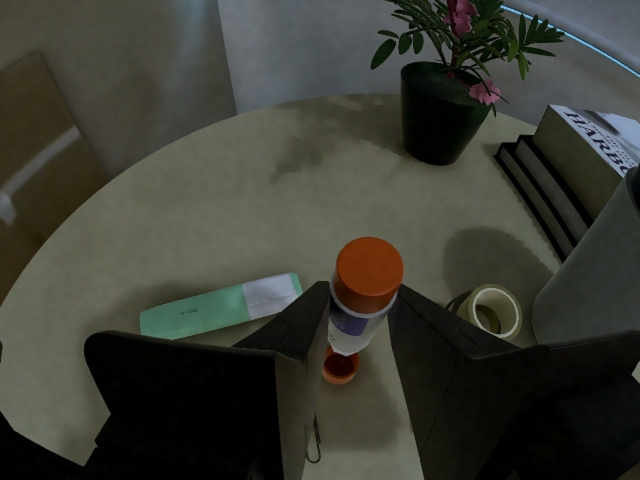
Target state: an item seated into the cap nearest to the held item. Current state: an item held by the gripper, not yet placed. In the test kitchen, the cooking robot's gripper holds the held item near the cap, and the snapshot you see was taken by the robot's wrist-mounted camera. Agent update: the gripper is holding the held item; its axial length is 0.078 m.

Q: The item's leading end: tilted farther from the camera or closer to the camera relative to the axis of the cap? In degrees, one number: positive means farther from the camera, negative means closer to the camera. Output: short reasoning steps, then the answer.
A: If it were straight, the item would be seen about 19° from end-on
It's seen about 15° from end-on
Its tail end leans 19 - 15 = 4° closer to the camera, so its leading end points farther from the camera
So: 4

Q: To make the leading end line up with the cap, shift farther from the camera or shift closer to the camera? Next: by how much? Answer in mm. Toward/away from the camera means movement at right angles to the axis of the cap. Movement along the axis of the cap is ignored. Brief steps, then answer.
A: Leading end at (346, 339), cap at (340, 360)
Gap along the axis ≈ 28.3 mm
Pushed straight in, it lands at (341, 354)
Its miss has a component of 5.9 px farther from the camera
Scale that way ≈ 1.7 px/mm
Offset = 5.9 / 1.7 = 3.5 mm
So: Closer, 3.5 mm
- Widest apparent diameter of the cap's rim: 33 px
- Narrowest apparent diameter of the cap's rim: 31 px
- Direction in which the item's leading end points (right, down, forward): [-0.01, 0.53, 0.85]
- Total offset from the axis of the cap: 3.5 mm
